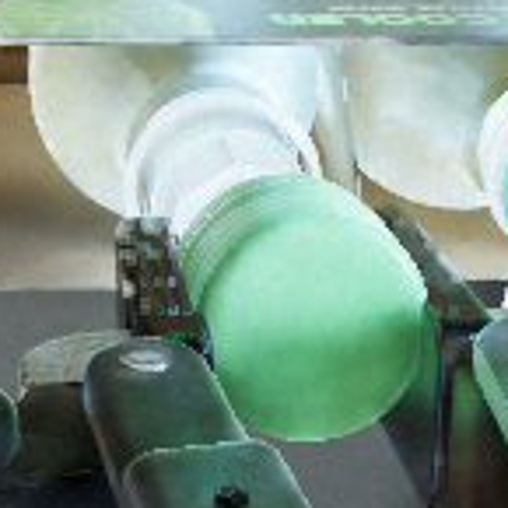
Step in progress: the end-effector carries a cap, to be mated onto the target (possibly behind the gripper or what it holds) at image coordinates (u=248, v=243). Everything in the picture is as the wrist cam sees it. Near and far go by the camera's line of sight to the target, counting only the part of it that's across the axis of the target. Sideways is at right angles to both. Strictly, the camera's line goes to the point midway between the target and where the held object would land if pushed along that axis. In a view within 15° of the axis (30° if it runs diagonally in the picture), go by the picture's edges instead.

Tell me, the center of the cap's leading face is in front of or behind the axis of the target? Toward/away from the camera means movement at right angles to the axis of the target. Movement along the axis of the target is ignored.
Behind

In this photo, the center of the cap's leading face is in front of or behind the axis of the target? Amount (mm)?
Behind, 3.2 mm

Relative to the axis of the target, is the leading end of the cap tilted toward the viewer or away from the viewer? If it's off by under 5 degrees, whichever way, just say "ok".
Away

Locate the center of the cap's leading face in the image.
(281, 281)

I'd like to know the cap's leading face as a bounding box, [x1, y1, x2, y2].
[169, 172, 391, 387]

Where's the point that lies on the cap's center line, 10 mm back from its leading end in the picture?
(299, 309)

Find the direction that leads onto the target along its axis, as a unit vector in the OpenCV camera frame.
[-0.07, -0.31, 0.95]

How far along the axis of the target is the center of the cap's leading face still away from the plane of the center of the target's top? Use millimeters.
6.2 mm

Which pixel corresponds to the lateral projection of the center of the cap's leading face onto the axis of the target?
(257, 264)
